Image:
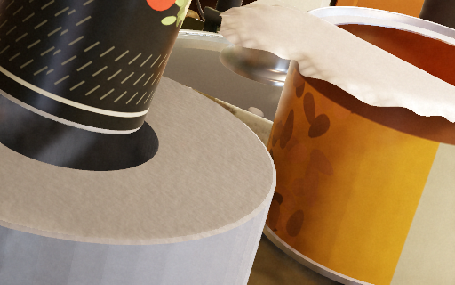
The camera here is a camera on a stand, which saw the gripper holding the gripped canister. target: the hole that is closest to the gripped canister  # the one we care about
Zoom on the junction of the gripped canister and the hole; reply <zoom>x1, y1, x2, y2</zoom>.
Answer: <zoom>0, 0, 250, 250</zoom>
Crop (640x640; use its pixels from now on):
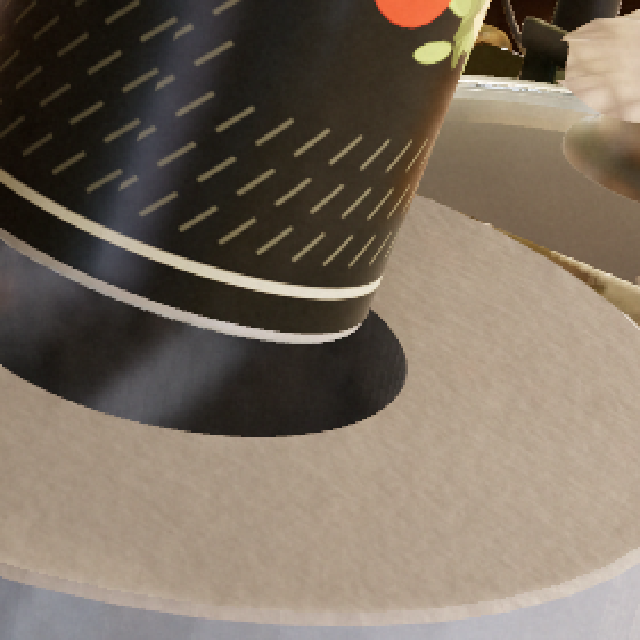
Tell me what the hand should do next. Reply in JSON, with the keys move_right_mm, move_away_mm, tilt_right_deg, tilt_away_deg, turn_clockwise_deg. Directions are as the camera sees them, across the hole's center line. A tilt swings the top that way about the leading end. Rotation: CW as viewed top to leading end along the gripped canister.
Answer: {"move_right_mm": 3.5, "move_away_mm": -1.3, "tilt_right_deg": -9, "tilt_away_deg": -7, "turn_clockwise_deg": 0}
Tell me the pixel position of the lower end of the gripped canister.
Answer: [155, 243]
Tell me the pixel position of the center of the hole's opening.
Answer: [180, 322]
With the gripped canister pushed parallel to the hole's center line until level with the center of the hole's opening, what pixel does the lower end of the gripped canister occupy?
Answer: [142, 309]
